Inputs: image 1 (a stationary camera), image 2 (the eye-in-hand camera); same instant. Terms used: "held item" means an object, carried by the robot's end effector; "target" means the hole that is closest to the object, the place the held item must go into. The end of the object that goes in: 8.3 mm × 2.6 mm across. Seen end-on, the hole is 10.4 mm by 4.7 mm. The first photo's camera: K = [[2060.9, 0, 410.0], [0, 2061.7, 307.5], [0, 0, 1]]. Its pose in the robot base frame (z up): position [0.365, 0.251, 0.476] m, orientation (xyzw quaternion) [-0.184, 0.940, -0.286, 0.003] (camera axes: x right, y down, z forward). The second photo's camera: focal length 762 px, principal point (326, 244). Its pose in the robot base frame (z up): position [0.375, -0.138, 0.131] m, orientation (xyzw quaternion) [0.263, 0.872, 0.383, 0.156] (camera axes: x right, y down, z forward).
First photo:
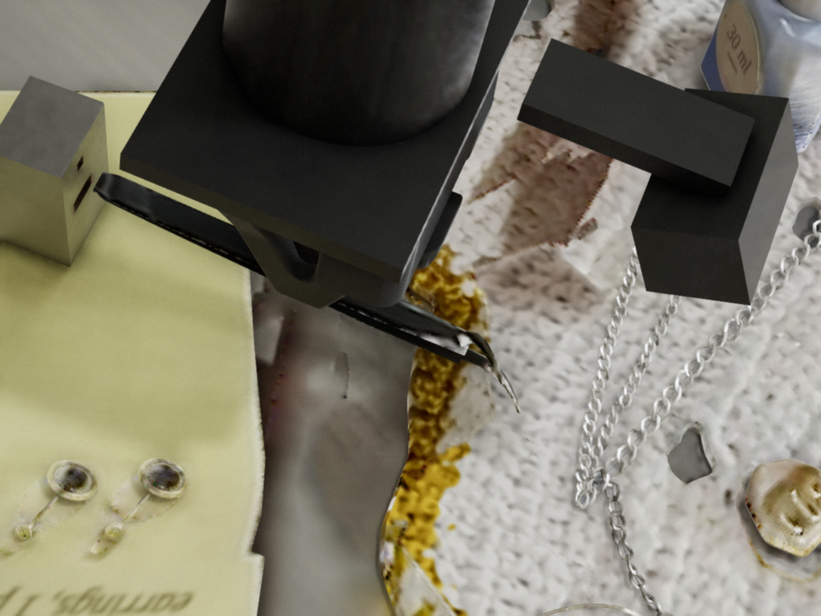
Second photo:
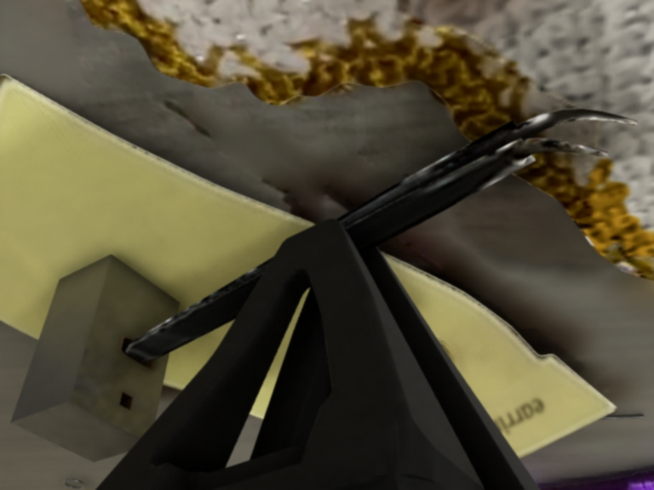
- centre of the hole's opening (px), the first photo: (82, 193)
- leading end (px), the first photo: (98, 181)
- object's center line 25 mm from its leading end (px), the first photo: (183, 221)
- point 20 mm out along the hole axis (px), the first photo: (151, 219)
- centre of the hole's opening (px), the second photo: (137, 352)
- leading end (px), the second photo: (134, 355)
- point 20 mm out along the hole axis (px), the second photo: (194, 330)
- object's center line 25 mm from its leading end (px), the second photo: (210, 314)
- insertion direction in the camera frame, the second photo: [-0.81, 0.34, 0.47]
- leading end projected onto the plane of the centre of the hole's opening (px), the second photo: (126, 358)
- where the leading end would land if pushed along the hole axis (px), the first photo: (87, 177)

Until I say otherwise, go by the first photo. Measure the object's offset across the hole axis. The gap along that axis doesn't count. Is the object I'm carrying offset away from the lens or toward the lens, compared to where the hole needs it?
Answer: It's offset toward the lens.

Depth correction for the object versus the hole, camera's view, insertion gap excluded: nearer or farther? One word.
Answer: farther

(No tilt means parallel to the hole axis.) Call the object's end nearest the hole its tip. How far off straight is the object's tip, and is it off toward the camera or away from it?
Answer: 7.0°, toward the camera

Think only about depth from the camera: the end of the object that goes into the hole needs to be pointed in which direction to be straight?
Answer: Away from the camera

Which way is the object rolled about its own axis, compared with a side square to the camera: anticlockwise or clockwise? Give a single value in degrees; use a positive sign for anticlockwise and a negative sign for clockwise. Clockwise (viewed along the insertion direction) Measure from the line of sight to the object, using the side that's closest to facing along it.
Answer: -28.7

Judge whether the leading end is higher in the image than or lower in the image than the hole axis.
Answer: higher

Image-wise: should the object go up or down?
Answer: Down

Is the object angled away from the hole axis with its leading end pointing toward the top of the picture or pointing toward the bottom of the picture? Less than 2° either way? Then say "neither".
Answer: up

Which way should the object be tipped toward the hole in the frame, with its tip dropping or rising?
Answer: dropping

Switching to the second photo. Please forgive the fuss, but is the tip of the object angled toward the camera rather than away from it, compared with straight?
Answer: Yes

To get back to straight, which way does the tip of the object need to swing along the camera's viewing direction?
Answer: Away from the camera
